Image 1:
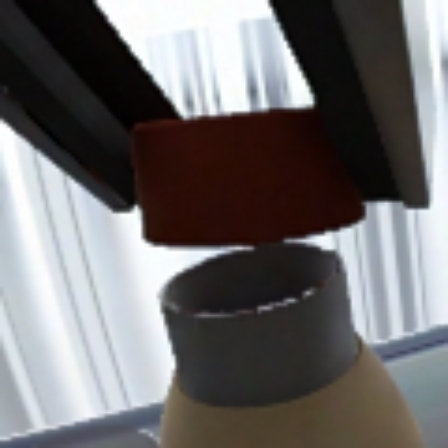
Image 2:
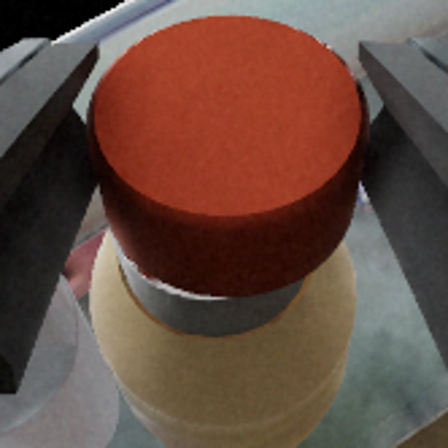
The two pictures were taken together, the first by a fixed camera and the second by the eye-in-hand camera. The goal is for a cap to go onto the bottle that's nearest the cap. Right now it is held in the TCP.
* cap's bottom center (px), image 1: (253, 224)
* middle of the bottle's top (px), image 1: (250, 275)
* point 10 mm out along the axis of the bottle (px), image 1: (240, 224)
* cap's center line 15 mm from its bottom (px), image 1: (245, 140)
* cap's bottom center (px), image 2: (229, 186)
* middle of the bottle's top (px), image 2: (211, 206)
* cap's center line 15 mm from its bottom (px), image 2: (227, 127)
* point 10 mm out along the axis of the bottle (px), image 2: (208, 179)
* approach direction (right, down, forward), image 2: [0.01, 0.20, 0.98]
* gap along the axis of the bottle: 10.5 mm
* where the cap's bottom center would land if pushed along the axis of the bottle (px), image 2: (231, 214)
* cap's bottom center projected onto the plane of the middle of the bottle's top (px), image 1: (263, 278)
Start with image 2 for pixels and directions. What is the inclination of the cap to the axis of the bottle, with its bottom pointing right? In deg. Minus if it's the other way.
-1.5
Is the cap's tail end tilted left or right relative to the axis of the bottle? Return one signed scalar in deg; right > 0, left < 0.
1.5
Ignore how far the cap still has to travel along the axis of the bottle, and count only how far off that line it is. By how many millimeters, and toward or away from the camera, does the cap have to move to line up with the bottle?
1.9 mm away from the camera.
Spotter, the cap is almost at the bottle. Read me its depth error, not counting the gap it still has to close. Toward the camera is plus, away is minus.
+1.9 mm
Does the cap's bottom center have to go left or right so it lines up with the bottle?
left
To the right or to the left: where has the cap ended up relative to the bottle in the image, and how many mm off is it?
To the right, 3.3 mm
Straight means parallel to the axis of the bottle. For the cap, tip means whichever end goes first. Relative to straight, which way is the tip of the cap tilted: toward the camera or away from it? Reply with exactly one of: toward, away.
toward
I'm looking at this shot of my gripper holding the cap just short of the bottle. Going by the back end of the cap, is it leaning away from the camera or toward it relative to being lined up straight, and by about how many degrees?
Away from the camera, 7.9°
